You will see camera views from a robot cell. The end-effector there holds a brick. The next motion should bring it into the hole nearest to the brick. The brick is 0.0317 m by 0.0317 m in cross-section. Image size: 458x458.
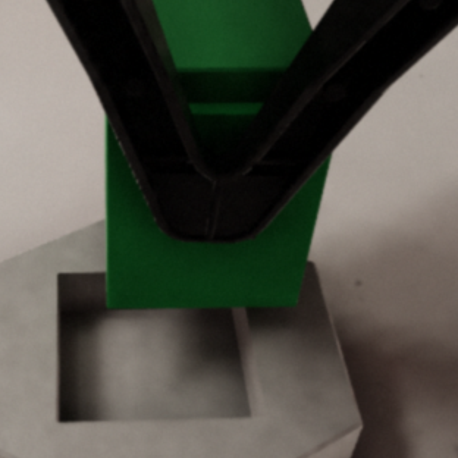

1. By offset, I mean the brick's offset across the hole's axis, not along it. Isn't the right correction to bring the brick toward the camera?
Yes
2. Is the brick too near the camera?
No
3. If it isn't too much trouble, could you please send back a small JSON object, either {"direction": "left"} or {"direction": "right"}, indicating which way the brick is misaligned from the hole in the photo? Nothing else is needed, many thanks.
{"direction": "right"}
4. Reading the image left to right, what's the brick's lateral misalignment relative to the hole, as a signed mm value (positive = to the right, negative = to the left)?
+5 mm
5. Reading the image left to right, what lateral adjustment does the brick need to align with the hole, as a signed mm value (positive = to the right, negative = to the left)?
-5 mm
